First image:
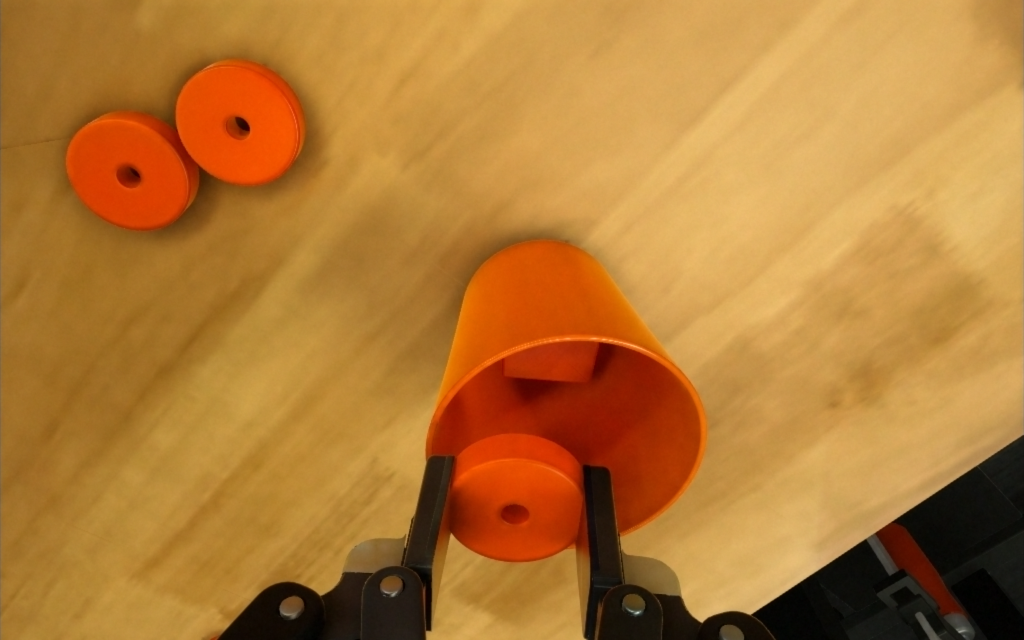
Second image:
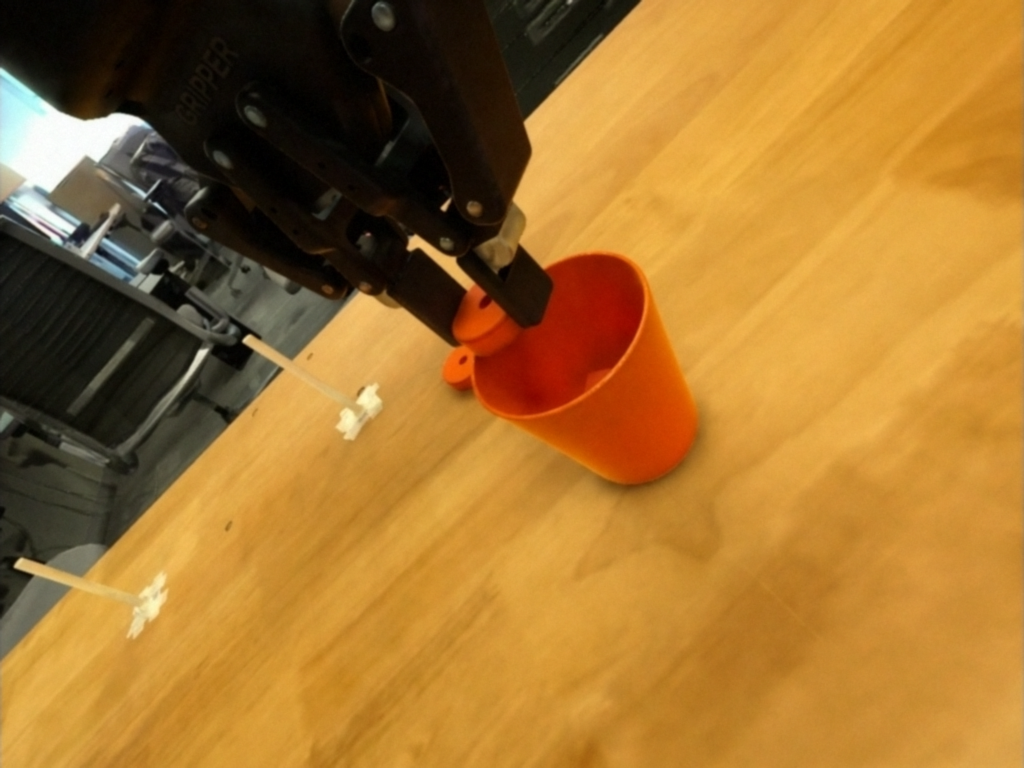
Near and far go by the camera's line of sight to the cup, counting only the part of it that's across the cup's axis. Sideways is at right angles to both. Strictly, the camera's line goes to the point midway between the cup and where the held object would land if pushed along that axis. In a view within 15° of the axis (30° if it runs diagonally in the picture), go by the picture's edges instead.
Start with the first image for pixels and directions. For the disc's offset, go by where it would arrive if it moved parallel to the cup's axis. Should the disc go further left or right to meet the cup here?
right
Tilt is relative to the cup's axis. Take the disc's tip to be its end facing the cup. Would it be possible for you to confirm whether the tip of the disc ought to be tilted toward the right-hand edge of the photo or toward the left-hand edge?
It ought to be tilted toward the left-hand edge.
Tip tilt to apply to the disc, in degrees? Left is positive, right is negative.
+6°
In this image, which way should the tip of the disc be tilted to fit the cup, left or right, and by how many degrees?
Left, 6 degrees
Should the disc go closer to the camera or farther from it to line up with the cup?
Farther
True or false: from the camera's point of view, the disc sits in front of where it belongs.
True
